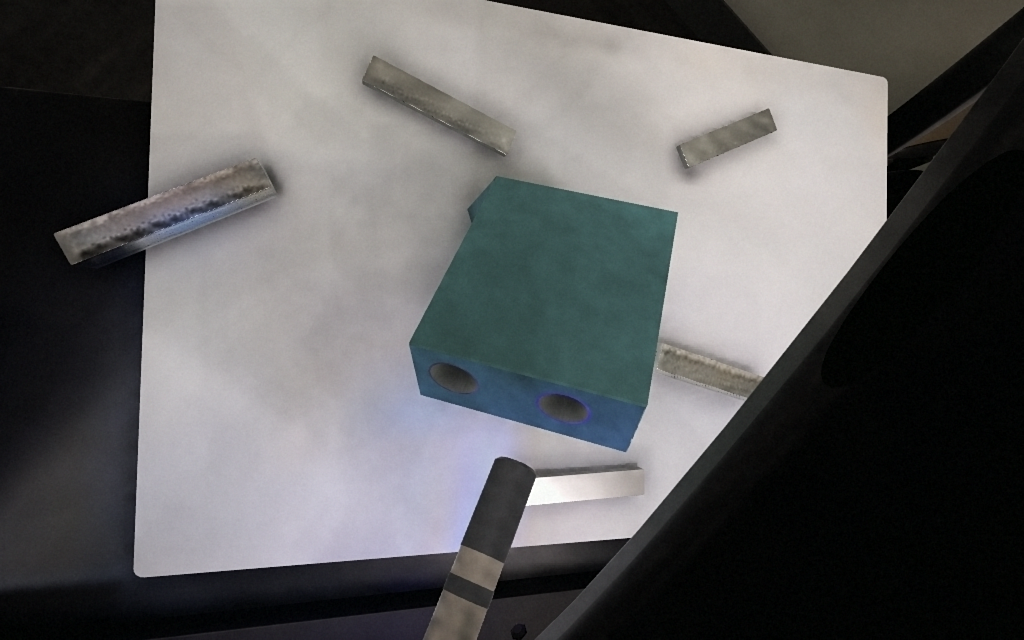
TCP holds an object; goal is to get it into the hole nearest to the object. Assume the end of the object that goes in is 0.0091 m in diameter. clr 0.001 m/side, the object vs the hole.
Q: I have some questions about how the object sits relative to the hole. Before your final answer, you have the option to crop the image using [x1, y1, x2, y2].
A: [390, 340, 680, 630]
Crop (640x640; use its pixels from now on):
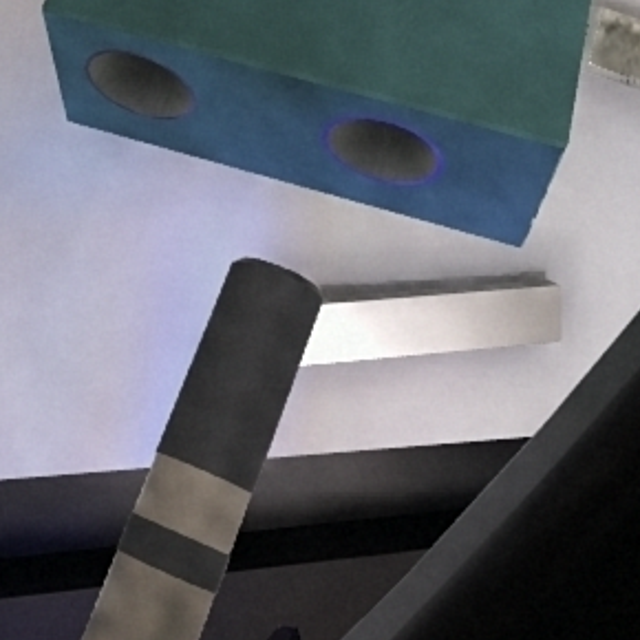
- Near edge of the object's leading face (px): (280, 264)
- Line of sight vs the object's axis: 78°
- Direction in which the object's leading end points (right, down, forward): [0.37, -0.82, 0.43]
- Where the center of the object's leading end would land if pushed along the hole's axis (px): (321, 142)
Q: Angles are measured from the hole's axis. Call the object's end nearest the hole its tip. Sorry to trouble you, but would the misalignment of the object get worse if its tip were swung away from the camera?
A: No
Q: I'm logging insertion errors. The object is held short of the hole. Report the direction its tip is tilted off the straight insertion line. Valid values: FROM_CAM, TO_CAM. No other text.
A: TO_CAM
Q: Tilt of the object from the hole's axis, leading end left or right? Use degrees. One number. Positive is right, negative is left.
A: 4
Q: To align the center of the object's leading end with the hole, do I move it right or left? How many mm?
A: Right, 6.1 mm
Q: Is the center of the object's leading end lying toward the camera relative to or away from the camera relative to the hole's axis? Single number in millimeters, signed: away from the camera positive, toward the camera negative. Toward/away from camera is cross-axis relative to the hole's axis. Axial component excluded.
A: 1.8
